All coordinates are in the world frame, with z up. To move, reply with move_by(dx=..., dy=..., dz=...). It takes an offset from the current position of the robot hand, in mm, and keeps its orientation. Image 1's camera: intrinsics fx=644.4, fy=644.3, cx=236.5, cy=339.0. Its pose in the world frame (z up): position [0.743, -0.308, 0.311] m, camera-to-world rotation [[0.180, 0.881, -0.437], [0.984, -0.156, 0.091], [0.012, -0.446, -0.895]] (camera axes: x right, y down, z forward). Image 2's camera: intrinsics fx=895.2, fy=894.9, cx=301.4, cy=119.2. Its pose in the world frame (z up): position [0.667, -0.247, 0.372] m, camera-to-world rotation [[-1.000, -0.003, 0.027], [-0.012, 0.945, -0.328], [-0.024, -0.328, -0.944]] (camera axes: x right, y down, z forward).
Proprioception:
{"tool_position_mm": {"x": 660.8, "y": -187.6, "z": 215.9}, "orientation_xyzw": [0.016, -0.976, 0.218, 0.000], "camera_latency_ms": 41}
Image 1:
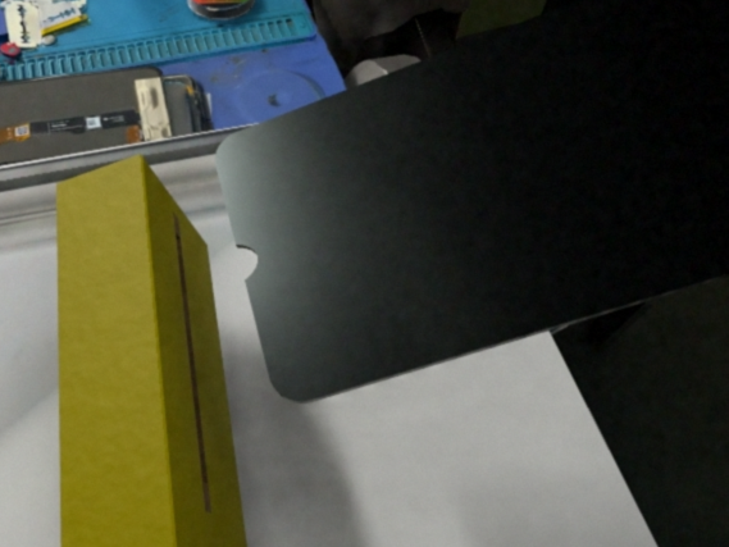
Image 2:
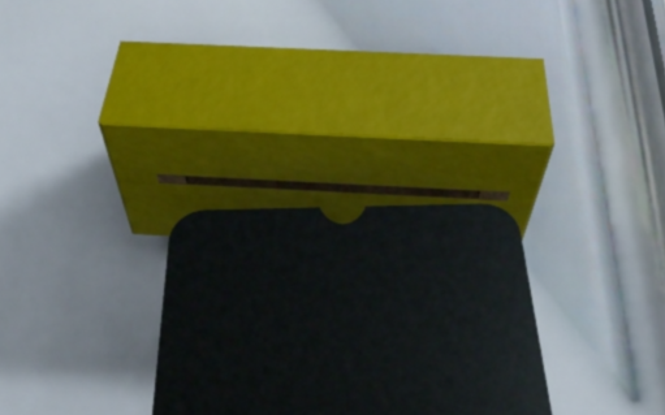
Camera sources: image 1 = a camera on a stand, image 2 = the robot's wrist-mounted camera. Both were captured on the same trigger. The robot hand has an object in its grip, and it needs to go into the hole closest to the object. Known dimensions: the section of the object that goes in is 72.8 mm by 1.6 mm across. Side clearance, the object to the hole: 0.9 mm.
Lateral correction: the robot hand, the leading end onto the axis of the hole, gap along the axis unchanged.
move_by(dx=3.5, dy=9.4, dz=-26.5)
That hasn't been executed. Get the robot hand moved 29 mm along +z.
move_by(dx=0.0, dy=0.0, dz=29.0)
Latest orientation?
[0.016, -0.976, 0.218, 0.000]
